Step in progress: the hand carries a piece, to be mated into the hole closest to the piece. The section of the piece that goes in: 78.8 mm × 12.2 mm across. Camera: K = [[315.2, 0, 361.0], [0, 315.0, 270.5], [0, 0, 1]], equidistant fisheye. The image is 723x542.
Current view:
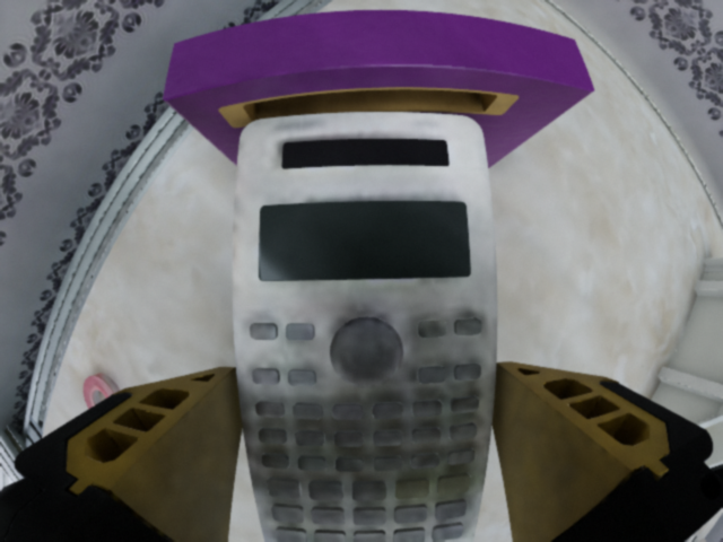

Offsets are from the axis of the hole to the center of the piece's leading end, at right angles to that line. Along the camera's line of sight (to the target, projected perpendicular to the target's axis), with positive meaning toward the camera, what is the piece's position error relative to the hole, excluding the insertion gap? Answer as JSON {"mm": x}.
{"mm": -7}
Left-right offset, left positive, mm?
5 mm
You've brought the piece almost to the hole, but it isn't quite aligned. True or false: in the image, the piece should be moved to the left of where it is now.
False
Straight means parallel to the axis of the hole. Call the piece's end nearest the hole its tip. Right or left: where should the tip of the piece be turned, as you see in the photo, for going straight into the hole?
left
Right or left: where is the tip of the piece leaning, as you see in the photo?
right
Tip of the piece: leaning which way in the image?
Right
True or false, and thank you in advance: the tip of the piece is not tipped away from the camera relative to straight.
False
